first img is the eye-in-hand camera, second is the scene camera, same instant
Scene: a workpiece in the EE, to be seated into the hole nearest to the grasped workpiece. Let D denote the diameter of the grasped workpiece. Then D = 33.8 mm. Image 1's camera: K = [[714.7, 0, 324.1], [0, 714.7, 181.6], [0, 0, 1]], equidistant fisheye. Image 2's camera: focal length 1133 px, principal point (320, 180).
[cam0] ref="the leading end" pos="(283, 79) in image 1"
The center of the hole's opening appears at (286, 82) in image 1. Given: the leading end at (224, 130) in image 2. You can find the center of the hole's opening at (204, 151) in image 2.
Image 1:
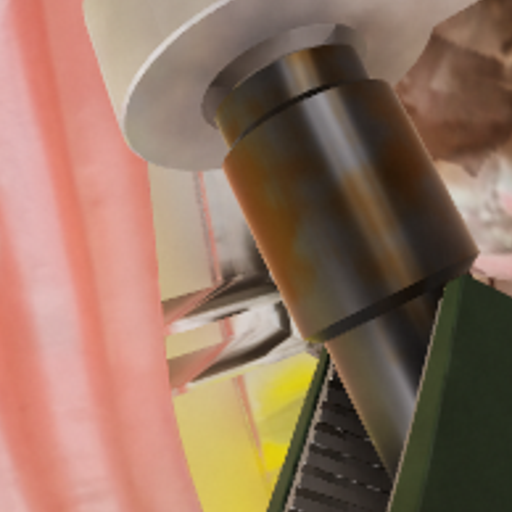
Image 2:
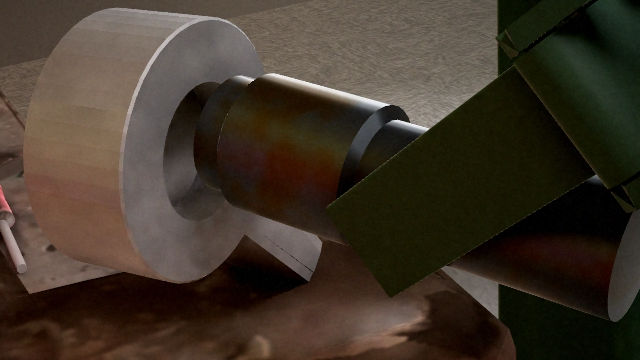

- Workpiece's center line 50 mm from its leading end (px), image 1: (407, 328)
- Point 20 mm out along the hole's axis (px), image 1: (328, 169)
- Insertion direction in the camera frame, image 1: [-0.41, -0.85, 0.33]
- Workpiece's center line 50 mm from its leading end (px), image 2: (399, 184)
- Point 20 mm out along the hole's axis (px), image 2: (274, 163)
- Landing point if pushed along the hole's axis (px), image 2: (214, 129)
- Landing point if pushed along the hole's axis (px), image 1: (277, 67)
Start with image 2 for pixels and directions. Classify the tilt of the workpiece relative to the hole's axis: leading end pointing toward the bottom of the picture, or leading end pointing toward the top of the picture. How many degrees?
Up, 6.9°
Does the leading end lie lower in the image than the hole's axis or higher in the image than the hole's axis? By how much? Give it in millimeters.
Higher, 5.9 mm
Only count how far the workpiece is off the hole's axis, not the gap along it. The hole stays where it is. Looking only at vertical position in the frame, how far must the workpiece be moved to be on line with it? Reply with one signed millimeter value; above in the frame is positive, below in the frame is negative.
-5.9 mm
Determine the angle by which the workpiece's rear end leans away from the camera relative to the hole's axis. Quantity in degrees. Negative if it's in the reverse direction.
-2.8
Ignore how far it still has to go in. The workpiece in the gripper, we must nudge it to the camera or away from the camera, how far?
To the camera, 2.9 mm.
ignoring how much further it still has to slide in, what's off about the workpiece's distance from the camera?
it's too far
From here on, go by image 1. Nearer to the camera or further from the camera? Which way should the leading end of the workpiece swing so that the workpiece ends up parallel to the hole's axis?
Further
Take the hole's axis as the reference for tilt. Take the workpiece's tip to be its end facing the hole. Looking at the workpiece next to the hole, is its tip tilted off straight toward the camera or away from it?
Its tip is tilted off toward the camera.
